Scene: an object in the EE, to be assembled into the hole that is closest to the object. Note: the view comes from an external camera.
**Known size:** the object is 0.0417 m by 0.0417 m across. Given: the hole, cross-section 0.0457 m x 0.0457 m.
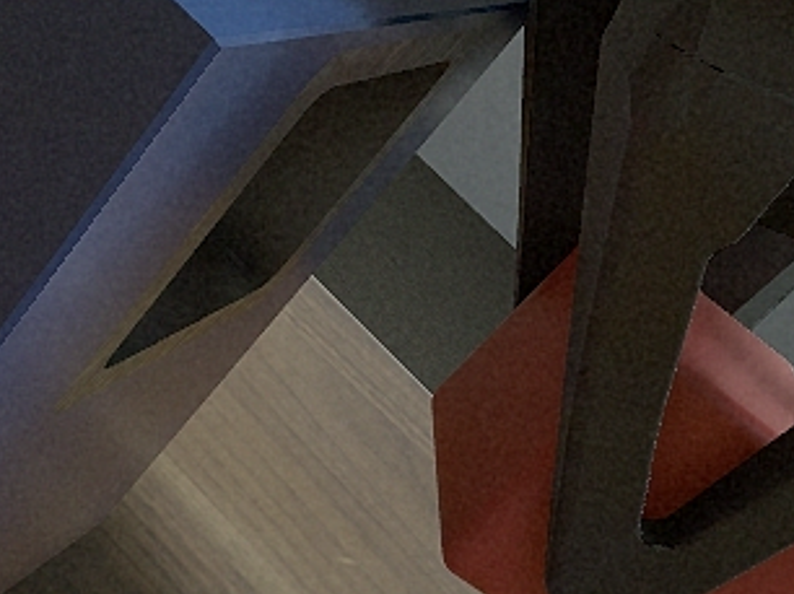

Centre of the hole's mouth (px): [290, 204]
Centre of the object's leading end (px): [524, 376]
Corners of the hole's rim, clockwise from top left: [322, 89], [457, 57], [268, 284], [94, 376]
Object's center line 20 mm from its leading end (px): [628, 453]
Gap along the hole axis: 36.7 mm
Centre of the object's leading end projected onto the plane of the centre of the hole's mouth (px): [337, 195]
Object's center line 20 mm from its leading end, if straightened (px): [631, 481]

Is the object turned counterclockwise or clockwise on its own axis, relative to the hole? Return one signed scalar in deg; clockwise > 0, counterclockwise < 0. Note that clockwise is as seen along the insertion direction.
4

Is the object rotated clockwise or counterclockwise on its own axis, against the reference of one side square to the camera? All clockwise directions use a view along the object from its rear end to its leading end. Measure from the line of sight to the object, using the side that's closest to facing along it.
Counterclockwise

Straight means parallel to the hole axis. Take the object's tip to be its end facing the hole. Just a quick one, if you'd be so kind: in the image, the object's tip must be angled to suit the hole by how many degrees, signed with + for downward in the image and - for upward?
-8°

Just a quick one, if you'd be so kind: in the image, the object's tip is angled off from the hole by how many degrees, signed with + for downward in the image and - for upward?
+8°

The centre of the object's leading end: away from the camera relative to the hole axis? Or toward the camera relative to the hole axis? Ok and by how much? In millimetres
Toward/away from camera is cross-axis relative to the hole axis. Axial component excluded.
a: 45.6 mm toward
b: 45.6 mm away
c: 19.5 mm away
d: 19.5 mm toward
c

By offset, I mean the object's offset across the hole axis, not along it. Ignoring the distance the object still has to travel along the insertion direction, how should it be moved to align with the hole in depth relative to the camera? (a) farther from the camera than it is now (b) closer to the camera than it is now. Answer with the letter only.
b

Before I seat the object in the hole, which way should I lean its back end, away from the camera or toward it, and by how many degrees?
Toward the camera, by 24 degrees.

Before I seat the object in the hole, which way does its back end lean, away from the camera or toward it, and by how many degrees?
Away from the camera, by 24 degrees.

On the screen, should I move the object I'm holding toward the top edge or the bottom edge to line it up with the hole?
bottom
